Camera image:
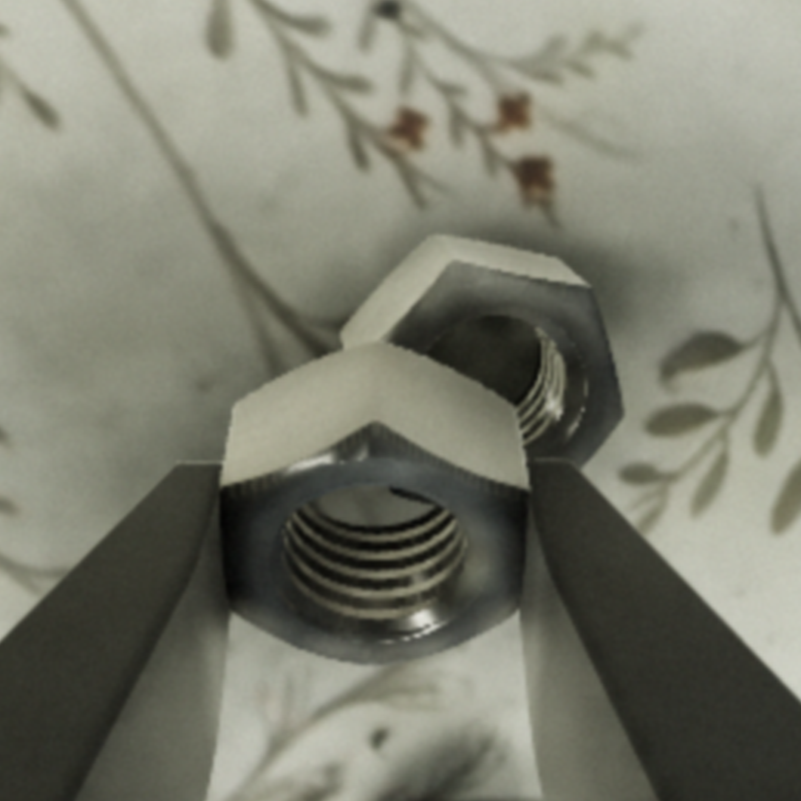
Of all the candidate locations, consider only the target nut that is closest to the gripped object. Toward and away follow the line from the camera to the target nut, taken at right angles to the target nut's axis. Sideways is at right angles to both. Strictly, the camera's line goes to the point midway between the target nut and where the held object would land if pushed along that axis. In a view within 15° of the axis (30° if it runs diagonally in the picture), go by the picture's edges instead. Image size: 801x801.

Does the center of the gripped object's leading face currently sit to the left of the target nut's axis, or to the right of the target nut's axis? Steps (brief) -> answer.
Leading end at (374, 455), target nut at (494, 398)
Gap along the axis ≈ 4.2 mm
Pushed straight on, it lands at (367, 434)
Its miss has a component of 130.1 px to the left
Scale that way ≈ 11.2 px/mm
Offset = 130.1 / 11.2 = 11.6 mm
Answer: left
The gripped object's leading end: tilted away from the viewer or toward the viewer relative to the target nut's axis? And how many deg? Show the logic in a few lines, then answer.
Leading end at (374, 455)
10 mm back along its center line: (373, 546)
If it were straight, that would be at (392, 514)
The difference has a component of 24.6 px away from the viewer
At about 11.72 px/mm, that's 24.6 / 11.72 = 2.1 mm
Its tail end leans asin(2.1 / 10) = 12° that way, so its leading end points toward the viewer
Answer: 12 degrees toward
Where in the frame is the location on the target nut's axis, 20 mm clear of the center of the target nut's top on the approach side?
(562, 507)
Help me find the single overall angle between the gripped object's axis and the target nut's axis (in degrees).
18
